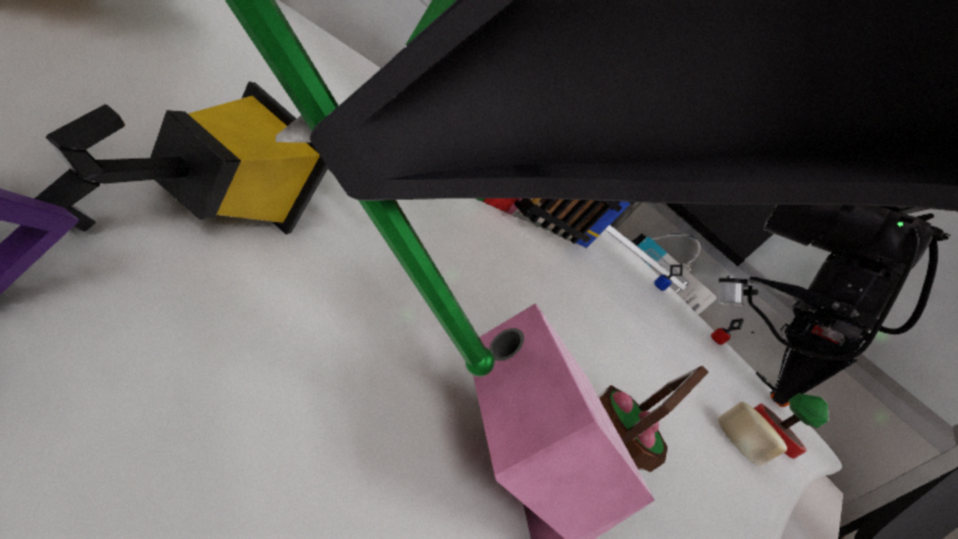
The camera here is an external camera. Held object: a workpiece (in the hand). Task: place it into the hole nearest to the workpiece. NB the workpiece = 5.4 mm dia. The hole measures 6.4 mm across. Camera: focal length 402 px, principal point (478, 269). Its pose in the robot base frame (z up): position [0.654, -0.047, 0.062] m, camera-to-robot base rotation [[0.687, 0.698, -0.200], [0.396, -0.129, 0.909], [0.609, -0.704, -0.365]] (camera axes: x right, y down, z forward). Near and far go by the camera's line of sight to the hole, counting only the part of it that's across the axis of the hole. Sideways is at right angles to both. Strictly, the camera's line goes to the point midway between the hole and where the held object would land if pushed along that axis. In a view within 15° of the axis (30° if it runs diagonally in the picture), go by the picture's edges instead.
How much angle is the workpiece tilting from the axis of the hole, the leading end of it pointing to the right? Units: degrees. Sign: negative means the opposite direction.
-7
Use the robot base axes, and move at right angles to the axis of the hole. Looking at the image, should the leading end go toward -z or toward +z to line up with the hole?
+z
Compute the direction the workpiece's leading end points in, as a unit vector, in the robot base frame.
[0.69, 0.54, -0.48]
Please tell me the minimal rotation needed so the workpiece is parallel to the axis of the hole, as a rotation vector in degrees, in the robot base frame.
[5, -6, 0]
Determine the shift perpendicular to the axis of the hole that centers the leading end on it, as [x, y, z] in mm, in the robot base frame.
[-3.1, 6.3, 3.8]
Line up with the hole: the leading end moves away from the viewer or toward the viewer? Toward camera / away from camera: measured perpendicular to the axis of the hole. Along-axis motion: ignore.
Away
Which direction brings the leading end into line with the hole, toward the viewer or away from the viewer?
Away
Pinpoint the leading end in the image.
(485, 370)
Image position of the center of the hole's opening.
(506, 344)
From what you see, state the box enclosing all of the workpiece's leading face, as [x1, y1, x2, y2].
[473, 359, 497, 381]
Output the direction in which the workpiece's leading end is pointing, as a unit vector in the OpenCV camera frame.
[0.40, 0.75, 0.53]
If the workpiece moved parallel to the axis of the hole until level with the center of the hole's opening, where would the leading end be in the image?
(493, 379)
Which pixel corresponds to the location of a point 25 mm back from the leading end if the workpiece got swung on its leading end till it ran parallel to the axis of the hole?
(401, 278)
